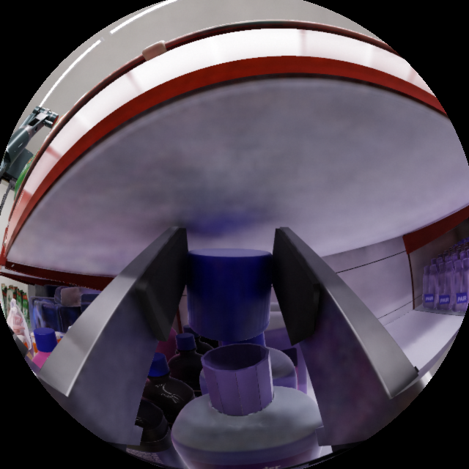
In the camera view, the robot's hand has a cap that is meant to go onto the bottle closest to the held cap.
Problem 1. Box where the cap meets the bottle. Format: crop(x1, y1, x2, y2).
crop(130, 230, 320, 420)
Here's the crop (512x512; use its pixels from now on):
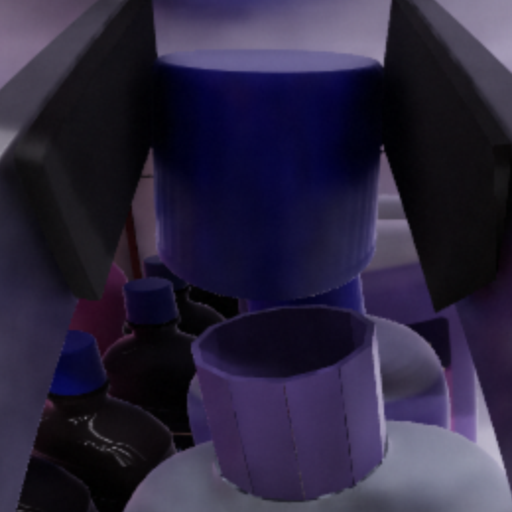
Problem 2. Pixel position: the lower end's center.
(265, 238)
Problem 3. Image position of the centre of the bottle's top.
(281, 338)
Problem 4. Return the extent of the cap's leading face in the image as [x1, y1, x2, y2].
[155, 197, 375, 301]
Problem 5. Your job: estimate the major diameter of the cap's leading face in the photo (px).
220
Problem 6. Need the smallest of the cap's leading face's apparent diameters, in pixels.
104
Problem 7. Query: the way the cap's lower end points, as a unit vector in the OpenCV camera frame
[-0.02, 1.00, 0.00]
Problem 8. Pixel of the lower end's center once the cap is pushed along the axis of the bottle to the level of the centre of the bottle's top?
(279, 331)
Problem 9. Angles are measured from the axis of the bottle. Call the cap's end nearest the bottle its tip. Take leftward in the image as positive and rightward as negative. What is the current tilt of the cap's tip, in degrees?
7.2°
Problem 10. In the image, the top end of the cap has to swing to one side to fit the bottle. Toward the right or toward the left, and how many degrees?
Toward the left, 7.2°
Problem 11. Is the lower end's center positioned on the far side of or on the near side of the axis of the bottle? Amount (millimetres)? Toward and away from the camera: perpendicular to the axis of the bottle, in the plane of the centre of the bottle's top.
3.2 mm to the far side
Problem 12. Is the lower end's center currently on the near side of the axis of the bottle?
No
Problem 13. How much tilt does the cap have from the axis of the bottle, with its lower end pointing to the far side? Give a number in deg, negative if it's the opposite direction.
16.1
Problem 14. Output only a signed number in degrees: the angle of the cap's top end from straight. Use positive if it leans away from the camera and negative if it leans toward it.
-16.1
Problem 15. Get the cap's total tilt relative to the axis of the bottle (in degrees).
17.6
